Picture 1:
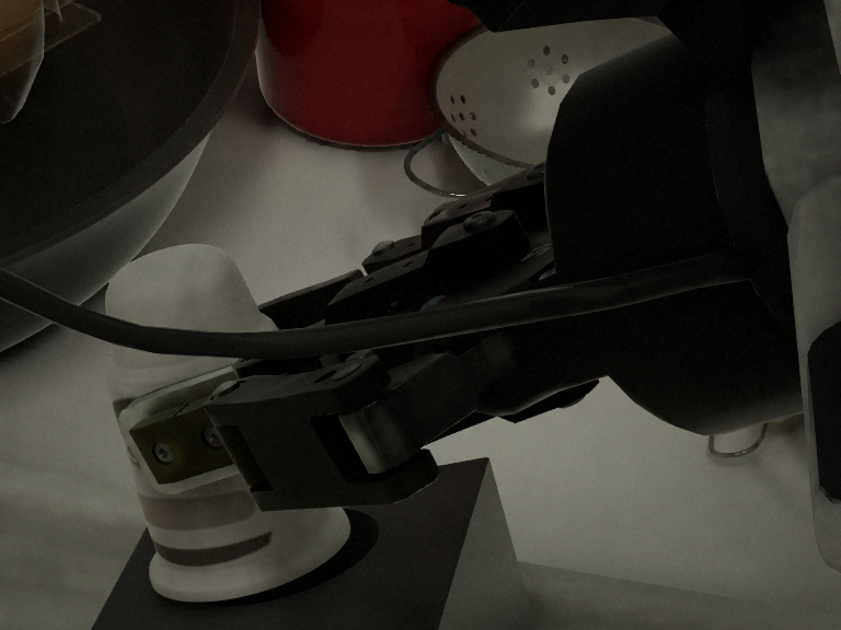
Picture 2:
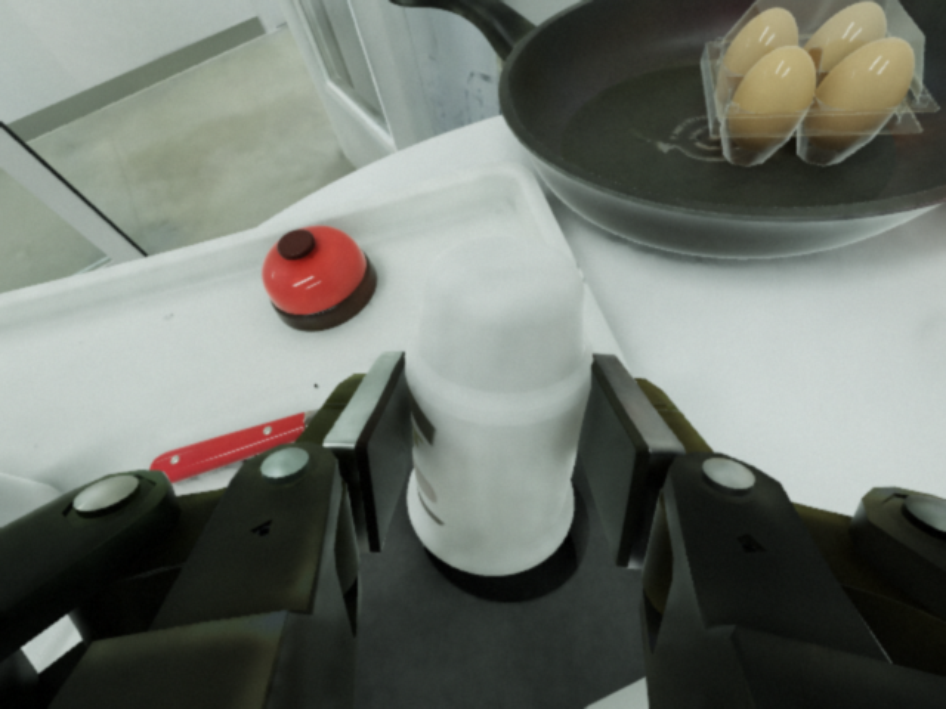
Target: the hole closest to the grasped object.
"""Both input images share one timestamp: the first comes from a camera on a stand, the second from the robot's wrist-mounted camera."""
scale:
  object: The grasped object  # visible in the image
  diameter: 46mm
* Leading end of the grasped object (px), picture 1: (250, 552)
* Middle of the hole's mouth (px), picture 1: (278, 555)
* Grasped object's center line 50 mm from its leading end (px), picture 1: (189, 348)
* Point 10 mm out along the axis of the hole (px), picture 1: (266, 515)
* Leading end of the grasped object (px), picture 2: (490, 491)
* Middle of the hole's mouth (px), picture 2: (503, 511)
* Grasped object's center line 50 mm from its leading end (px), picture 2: (498, 348)
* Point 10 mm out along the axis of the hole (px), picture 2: (505, 489)
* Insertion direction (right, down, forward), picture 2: [-0.01, 0.80, 0.60]
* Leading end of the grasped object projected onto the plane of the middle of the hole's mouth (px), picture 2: (489, 497)
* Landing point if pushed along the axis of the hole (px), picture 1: (253, 563)
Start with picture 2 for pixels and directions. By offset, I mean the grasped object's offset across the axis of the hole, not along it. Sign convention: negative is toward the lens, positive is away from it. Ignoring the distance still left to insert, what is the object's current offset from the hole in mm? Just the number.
4
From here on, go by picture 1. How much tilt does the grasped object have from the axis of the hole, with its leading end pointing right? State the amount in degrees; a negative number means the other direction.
0
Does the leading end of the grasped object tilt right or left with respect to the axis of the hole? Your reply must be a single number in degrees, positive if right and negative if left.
0
